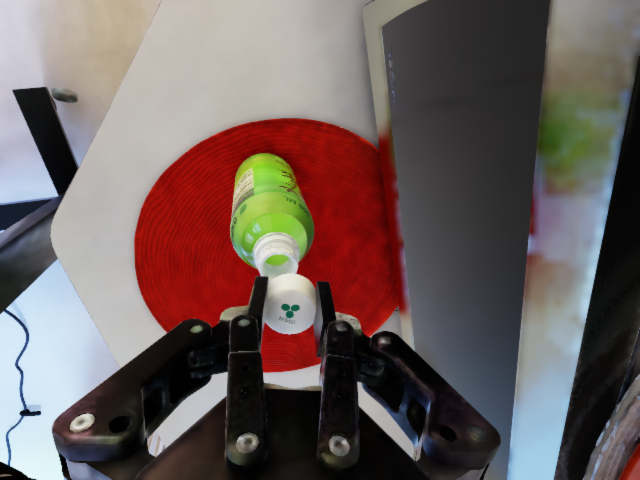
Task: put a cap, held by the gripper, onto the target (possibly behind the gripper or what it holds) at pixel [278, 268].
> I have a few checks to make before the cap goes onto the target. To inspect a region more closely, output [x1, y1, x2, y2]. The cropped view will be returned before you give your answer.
[240, 230, 360, 350]
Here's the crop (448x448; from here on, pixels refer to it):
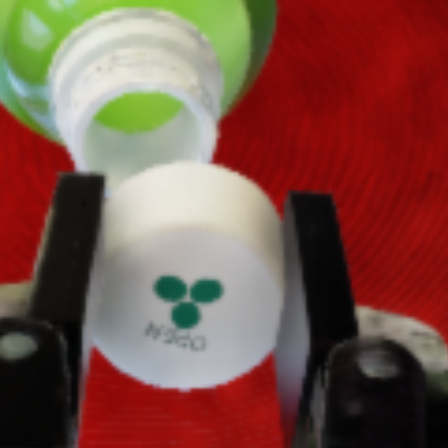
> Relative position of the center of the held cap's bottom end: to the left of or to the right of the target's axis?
Right
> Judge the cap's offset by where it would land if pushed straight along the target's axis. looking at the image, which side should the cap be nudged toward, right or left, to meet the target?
left
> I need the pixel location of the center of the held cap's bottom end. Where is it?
(188, 242)
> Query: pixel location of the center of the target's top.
(144, 143)
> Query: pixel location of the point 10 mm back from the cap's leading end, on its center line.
(187, 280)
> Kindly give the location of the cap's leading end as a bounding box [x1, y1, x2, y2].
[90, 158, 284, 321]
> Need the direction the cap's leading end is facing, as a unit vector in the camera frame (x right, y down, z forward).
[-0.07, -0.42, 0.91]
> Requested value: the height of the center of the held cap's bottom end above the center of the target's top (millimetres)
28.1
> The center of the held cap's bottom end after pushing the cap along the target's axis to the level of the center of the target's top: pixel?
(170, 150)
